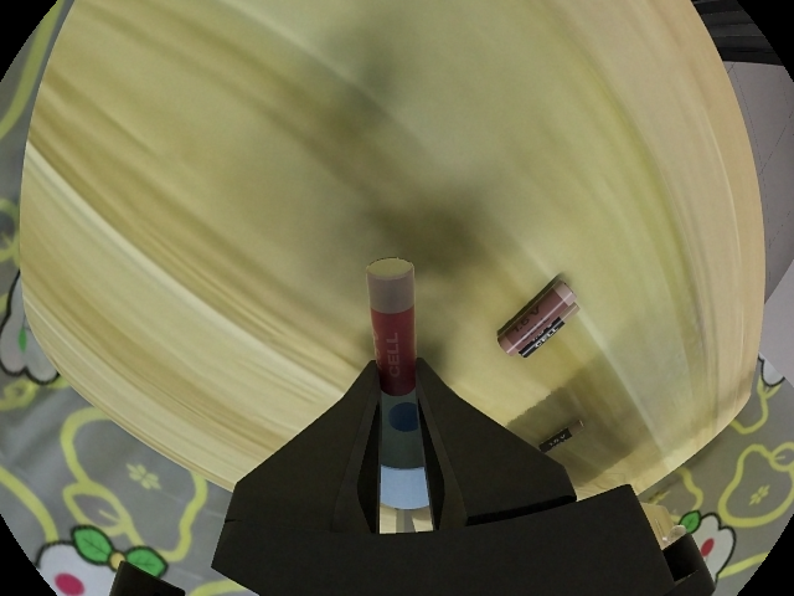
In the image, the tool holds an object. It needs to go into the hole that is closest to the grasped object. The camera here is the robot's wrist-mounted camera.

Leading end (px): [397, 385]
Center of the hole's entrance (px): [406, 416]
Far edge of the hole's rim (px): [405, 402]
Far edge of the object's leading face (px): [397, 372]
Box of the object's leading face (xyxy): [380, 372, 415, 398]
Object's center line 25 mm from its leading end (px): [394, 335]
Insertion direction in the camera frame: [0.04, 0.86, 0.51]
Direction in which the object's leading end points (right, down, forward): [0.05, 0.85, 0.52]
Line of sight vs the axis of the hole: 37 degrees
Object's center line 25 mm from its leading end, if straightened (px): [394, 334]
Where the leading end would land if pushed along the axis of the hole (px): [400, 422]

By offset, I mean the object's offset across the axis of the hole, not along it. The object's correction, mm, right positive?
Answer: 2.9 mm

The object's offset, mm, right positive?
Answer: -2.9 mm

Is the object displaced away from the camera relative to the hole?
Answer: No
